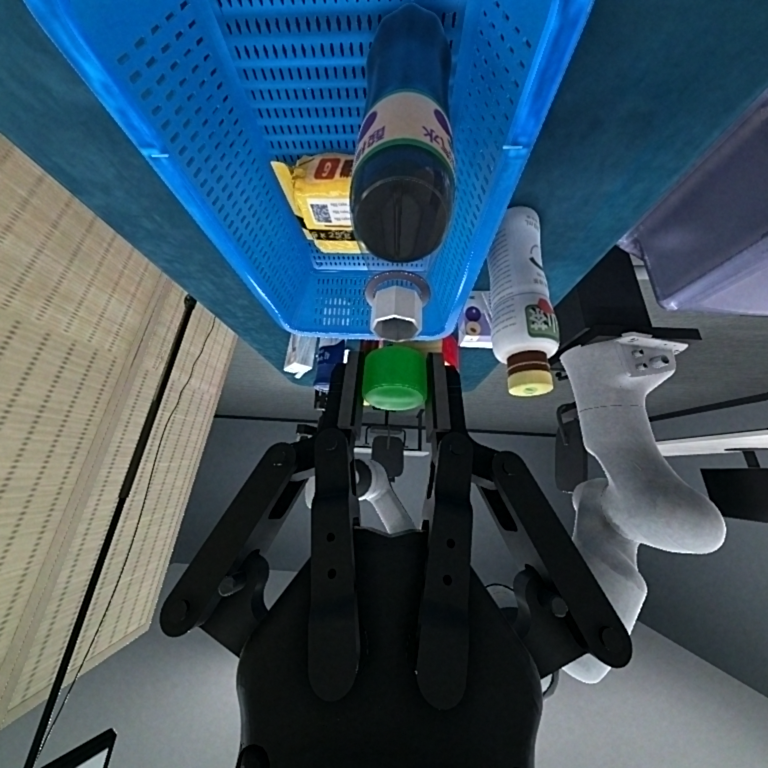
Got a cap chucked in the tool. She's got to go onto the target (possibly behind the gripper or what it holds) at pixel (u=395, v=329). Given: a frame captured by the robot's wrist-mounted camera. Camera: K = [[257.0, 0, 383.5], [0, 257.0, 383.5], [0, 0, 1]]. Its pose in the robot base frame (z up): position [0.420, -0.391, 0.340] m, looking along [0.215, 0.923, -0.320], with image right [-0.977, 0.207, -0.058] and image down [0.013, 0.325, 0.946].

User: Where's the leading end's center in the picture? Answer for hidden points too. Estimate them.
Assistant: (395, 364)
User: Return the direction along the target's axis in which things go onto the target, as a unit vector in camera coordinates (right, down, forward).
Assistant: [0.06, -0.95, 0.32]
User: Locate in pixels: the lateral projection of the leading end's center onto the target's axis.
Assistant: (394, 357)
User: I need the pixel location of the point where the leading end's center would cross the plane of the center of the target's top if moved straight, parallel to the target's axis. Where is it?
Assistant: (396, 337)
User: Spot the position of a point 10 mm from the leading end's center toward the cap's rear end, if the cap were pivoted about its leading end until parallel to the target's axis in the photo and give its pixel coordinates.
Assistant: (394, 383)
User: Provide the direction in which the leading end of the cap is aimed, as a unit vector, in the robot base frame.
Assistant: [0.04, 0.15, -0.99]
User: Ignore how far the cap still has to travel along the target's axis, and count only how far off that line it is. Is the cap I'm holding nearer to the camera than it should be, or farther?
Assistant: It's farther than it should be.
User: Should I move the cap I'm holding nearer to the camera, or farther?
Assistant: I should move it nearer.
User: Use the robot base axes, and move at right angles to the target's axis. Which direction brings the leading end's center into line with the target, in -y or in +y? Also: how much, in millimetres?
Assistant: 7.6 mm -y
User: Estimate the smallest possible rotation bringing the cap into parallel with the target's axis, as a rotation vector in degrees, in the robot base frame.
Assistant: [-9, 2, 0]
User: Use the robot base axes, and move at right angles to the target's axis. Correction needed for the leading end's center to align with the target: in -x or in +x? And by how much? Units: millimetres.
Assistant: 0.7 mm -x
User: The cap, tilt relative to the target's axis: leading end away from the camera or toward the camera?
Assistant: Away
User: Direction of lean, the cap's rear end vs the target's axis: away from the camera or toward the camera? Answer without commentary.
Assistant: Toward
